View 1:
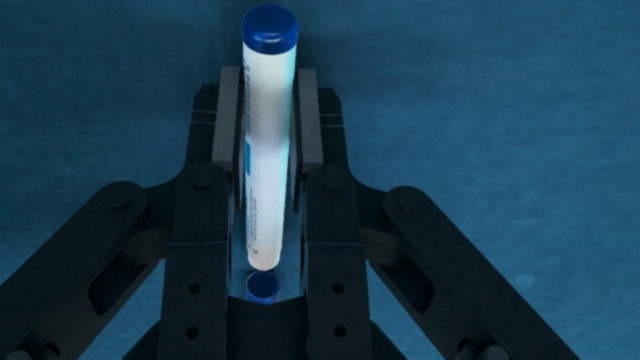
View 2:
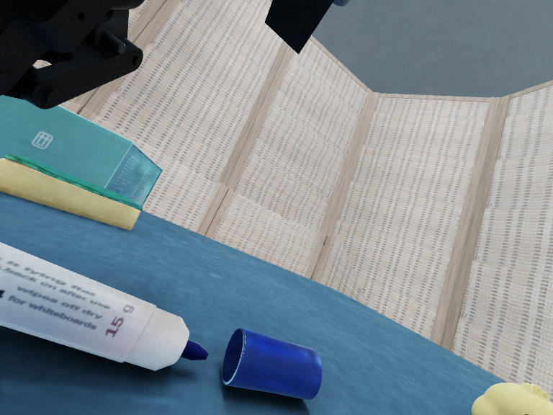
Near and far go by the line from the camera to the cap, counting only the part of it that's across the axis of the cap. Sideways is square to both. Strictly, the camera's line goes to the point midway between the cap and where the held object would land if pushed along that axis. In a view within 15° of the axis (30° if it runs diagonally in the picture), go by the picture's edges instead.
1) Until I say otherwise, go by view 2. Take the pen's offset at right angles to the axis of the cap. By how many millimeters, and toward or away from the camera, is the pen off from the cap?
1.3 mm away from the camera.

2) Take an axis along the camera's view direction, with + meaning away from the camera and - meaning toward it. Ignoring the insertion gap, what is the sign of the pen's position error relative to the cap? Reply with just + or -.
+

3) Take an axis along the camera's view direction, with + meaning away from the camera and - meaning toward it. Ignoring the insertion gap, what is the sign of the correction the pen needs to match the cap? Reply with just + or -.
-

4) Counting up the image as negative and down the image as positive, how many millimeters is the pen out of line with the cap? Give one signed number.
+2.0 mm

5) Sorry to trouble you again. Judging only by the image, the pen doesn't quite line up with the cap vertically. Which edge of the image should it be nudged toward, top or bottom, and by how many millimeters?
Top, 2.0 mm

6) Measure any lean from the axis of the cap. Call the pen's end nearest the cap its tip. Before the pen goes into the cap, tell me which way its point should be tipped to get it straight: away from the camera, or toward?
Toward

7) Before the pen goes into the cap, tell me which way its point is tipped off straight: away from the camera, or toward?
Away

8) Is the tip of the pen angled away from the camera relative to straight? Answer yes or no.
yes

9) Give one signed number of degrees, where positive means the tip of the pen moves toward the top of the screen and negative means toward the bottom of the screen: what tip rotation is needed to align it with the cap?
5.2
